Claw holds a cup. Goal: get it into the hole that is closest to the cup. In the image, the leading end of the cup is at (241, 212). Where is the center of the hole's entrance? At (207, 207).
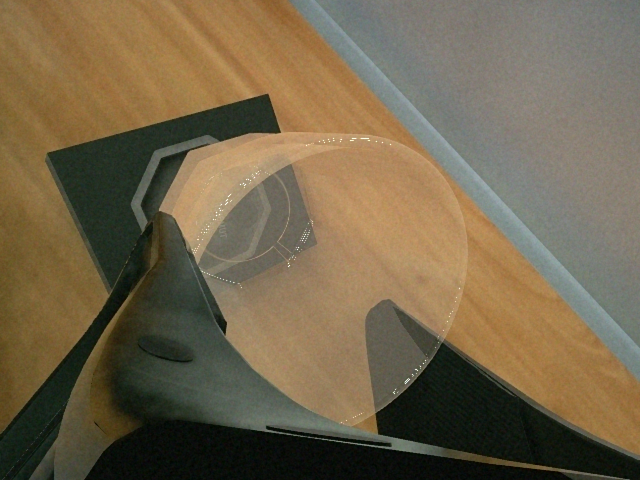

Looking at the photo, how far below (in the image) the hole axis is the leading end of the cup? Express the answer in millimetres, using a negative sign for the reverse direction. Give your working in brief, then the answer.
Leading end at (241, 212), hole at (207, 207)
Gap along the axis ≈ 70.7 mm
Pushed straight in, it lands at (191, 212)
Its miss has a component of 5.4 px toward the bottom of the picture
Scale that way ≈ 1.76 px/mm
Offset = 5.4 / 1.76 = 3.1 mm
Answer: 3.1
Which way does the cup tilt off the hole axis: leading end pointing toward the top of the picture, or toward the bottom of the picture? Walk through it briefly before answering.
Leading end at (241, 212)
50 mm back along its center line: (284, 251)
If it were straight, that would be at (301, 212)
The difference has a component of 37.9 px toward the bottom of the picture
At about 2.99 px/mm, that's 37.9 / 2.99 = 12.7 mm
Its tail end leans asin(12.7 / 50) = 15° that way, so its leading end points toward the top of the picture
Answer: up
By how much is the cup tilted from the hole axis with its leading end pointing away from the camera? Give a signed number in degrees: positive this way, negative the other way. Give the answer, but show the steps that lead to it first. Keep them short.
Leading end at (241, 212)
50 mm back along its center line: (284, 251)
If it were straight, that would be at (301, 212)
The difference has a component of 14.0 px nearer to the camera
At about 2.6 px/mm, that's 14.0 / 2.6 = 5.4 mm
Its tail end leans asin(5.4 / 50) = 6° that way, so its leading end points further from the camera
Answer: 6
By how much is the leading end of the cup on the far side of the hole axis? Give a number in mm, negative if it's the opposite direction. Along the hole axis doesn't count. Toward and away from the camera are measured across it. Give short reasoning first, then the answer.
Leading end at (241, 212), hole at (207, 207)
Gap along the axis ≈ 70.7 mm
Pushed straight in, it lands at (191, 212)
Its miss has a component of 16.4 px nearer to the camera
Scale that way ≈ 1.73 px/mm
Offset = 16.4 / 1.73 = 9.5 mm
Answer: -9.5
